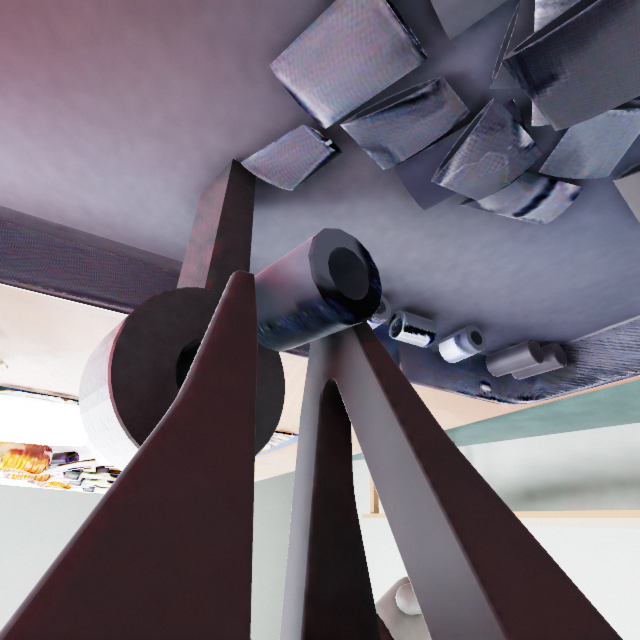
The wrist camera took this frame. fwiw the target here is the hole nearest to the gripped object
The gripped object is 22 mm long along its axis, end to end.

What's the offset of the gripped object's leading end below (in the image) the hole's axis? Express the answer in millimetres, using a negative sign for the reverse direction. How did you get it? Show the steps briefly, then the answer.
Leading end at [273, 312], hole at [211, 374]
Gap along the axis ≈ 31.1 mm
Pushed straight in, it lands at [199, 353]
Its miss has a component of 24.1 px toward the top of the picture
Scale that way ≈ 3.96 px/mm
Offset = 24.1 / 3.96 = 6.1 mm
So: -6.1
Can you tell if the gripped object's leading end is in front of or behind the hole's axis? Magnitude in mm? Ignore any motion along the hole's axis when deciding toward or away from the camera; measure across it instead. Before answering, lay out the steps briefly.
Leading end at [273, 312], hole at [211, 374]
Gap along the axis ≈ 31.1 mm
Pushed straight in, it lands at [199, 353]
Its miss has a component of 1.5 px toward the viewer
Scale that way ≈ 3.54 px/mm
Offset = 1.5 / 3.54 = 0.4 mm
So: 0.4 mm in front
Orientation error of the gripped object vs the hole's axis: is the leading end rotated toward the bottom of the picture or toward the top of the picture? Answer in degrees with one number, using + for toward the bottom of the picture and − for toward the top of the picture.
0
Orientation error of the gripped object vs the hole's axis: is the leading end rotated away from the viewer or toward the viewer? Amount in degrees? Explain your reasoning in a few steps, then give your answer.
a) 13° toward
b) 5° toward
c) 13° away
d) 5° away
Leading end at [273, 312]
20 mm back along its center line: [341, 275]
If it were straight, that would be at [346, 272]
The difference has a component of 5.5 px toward the viewer
At about 3.54 px/mm, that's 5.5 / 3.54 = 1.6 mm
Its back end leans asin(1.6 / 20) = 5° that way, so its leading end points away from the viewer
So: d
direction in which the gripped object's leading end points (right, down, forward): [-0.64, 0.29, 0.72]
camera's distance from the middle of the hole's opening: 10.3 cm
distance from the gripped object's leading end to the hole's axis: 6.1 mm
